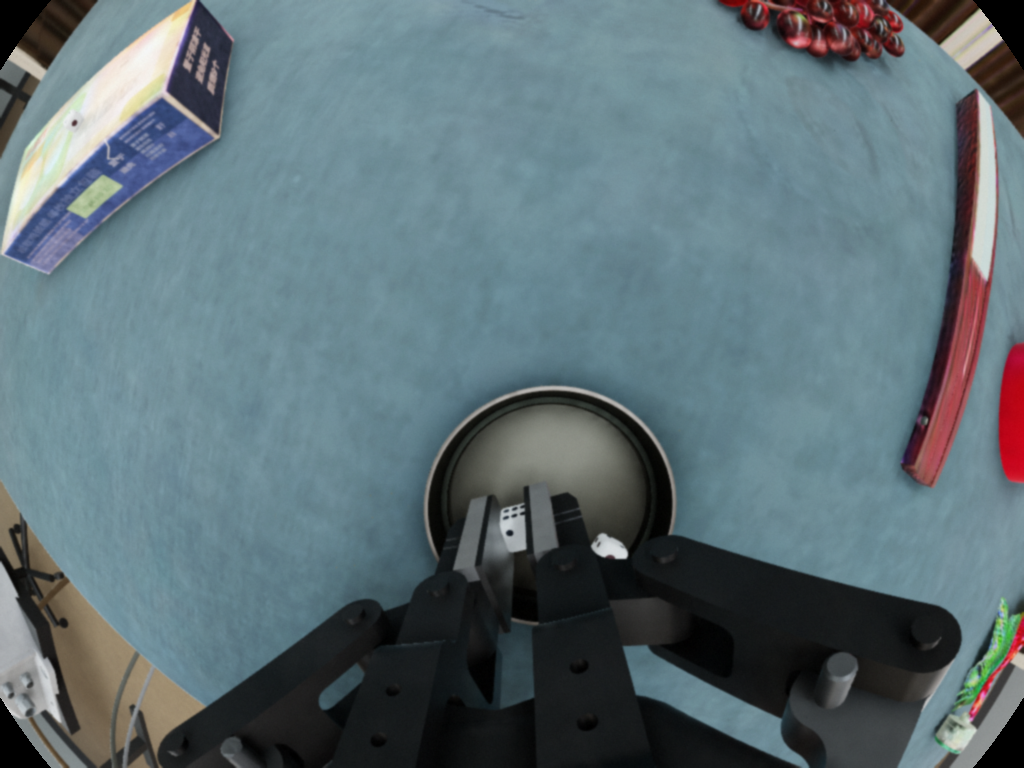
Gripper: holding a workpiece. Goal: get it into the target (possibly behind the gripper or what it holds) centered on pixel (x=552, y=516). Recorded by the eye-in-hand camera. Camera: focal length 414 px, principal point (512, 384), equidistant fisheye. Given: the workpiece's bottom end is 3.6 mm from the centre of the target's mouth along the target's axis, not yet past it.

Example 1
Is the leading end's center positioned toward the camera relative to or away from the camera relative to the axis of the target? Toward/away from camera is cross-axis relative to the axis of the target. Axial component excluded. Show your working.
Leading end at (520, 517), target at (552, 516)
Gap along the axis ≈ 3.6 mm
Pushed straight in, it lands at (520, 514)
Its miss has a component of 4.0 px toward the camera
Scale that way ≈ 2.98 px/mm
Offset = 4.0 / 2.98 = 1.3 mm
So: toward
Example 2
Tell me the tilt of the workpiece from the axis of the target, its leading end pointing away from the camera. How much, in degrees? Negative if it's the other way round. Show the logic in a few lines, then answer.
If it were straight, the workpiece would be seen about 17° from end-on
It's seen about 31° from end-on
Its tail end leans 31 - 17 = 14° away from the camera, so its leading end points toward the camera
So: -14
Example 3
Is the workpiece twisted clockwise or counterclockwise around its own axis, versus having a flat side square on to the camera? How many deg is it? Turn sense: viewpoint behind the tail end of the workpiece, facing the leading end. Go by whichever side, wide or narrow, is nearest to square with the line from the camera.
counterclockwise, 18°
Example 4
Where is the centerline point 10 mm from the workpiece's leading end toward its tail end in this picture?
(520, 535)
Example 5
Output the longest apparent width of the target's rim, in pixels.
245 px
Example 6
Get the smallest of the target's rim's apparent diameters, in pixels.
230 px
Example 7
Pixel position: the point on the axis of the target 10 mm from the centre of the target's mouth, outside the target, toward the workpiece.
(554, 526)
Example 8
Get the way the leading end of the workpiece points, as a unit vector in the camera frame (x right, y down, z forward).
[0.02, -0.22, 0.98]
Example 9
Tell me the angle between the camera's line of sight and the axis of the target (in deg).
18°
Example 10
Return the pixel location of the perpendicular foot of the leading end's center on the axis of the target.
(552, 519)
